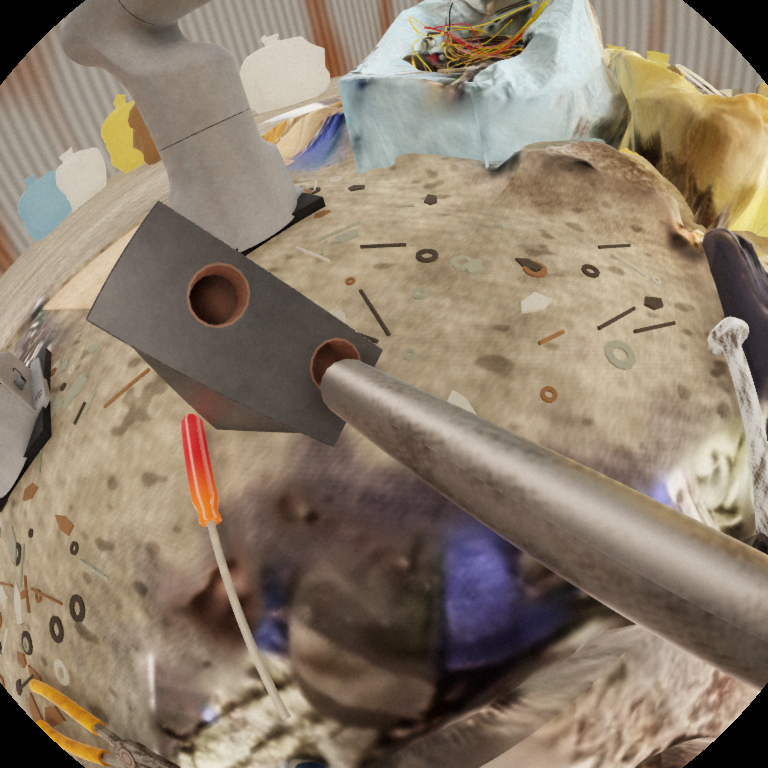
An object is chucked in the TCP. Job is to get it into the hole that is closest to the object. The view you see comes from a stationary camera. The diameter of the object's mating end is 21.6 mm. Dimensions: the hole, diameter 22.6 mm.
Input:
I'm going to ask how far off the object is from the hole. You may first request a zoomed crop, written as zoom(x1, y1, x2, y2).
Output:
zoom(250, 250, 490, 490)
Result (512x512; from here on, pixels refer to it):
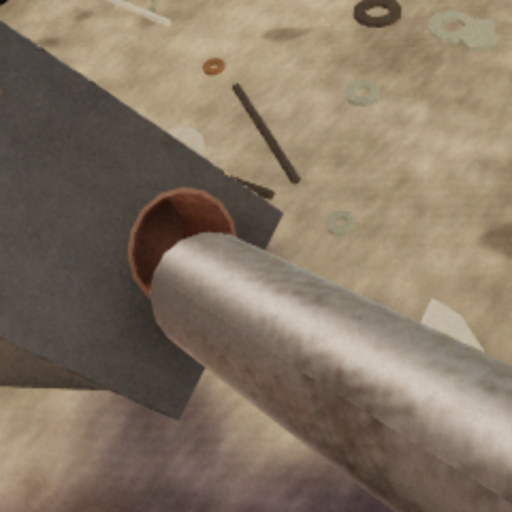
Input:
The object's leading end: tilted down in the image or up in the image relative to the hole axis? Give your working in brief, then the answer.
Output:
Leading end at (199, 286)
50 mm back along its center line: (380, 396)
If it were straight, that would be at (379, 347)
The difference has a component of 48.3 px down in the image
At about 7.73 px/mm, that's 48.3 / 7.73 = 6.2 mm
Its tail end leans asin(6.2 / 50) = 7° that way, so its leading end points up in the image
Answer: Up
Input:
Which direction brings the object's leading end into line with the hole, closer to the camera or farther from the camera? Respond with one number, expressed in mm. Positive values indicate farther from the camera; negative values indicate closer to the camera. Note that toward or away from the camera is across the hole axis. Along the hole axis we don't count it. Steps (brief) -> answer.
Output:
Leading end at (199, 286), hole at (184, 248)
Gap along the axis ≈ 14.9 mm
Pushed straight in, it lands at (165, 274)
Its miss has a component of 10.7 px closer to the camera
Scale that way ≈ 4.41 px/mm
Offset = 10.7 / 4.41 = 2.4 mm
Answer: 2.4
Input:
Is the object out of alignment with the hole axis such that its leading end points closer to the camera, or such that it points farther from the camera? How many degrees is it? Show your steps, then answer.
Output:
If it were straight, the object would be seen about 29° from end-on
It's seen about 33° from end-on
Its tail end leans 33 - 29 = 4° farther from the camera, so its leading end points closer to the camera
Answer: 4° closer
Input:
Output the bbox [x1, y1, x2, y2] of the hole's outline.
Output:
[132, 192, 233, 303]
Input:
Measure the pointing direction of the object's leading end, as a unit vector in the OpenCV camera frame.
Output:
[-0.57, -0.29, 0.77]
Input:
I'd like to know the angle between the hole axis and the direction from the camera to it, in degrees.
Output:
27
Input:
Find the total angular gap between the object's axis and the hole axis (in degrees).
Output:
8
